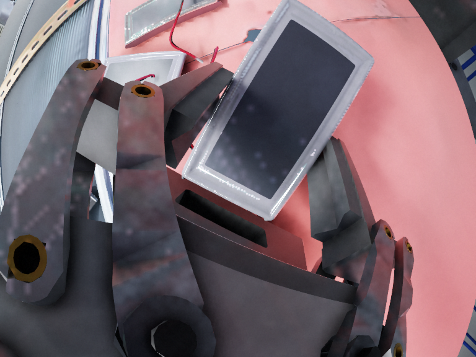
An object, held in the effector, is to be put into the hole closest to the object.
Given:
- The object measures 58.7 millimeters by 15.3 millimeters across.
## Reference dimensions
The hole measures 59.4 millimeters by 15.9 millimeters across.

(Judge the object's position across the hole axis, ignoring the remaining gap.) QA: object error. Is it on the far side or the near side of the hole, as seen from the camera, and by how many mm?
Far side, 5.4 mm
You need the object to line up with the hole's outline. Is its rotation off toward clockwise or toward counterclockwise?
It's off toward counterclockwise.
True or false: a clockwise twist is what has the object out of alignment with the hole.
False
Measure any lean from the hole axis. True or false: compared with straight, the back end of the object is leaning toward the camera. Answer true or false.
false
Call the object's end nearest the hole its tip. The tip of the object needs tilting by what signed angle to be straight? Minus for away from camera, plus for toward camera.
-8°
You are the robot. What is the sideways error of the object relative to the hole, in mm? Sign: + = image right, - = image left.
-5.6 mm
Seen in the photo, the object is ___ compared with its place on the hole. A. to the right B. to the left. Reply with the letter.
B
